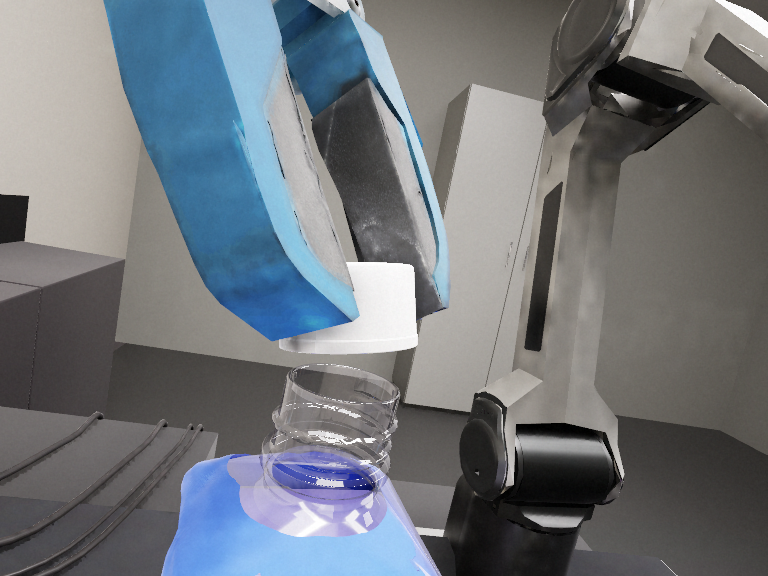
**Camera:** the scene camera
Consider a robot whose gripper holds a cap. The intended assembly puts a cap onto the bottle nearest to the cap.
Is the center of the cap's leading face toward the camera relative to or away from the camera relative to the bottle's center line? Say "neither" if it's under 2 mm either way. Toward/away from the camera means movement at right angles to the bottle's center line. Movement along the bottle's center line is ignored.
away
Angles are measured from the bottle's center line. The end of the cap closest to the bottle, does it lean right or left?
It leans right.
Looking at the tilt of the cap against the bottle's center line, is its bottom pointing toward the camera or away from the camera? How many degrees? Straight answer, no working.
toward, 8 degrees
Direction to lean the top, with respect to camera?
Toward the camera.
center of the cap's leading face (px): (349, 345)
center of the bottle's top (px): (344, 380)
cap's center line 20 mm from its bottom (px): (348, 277)
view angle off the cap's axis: 83 degrees
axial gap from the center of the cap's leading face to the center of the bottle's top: 10.0 mm
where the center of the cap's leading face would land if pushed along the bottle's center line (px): (342, 377)
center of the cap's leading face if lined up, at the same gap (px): (351, 347)
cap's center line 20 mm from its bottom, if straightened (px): (361, 279)
